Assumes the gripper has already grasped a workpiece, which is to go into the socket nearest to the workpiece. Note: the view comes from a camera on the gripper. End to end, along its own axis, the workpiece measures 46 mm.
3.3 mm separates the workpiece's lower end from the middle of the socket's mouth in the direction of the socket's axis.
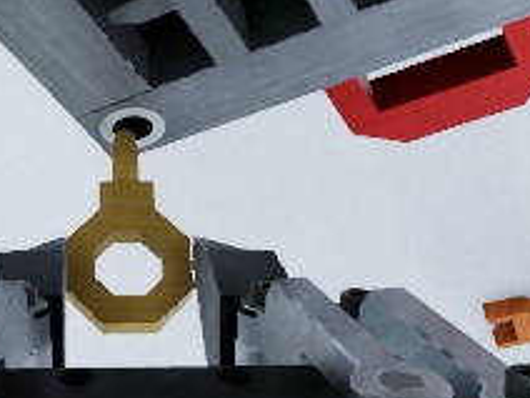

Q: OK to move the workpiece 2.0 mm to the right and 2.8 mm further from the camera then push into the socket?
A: Not yet. Swing the workpiece's back end 8° nearer to the camera, pivoting on its leading end. Then make that move, and push it straight in.
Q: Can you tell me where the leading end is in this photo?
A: (124, 132)
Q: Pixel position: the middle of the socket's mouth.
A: (132, 128)
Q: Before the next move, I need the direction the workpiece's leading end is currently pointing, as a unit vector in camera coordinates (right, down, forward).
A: [-0.01, -0.82, 0.57]
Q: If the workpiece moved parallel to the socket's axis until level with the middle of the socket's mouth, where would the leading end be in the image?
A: (123, 121)
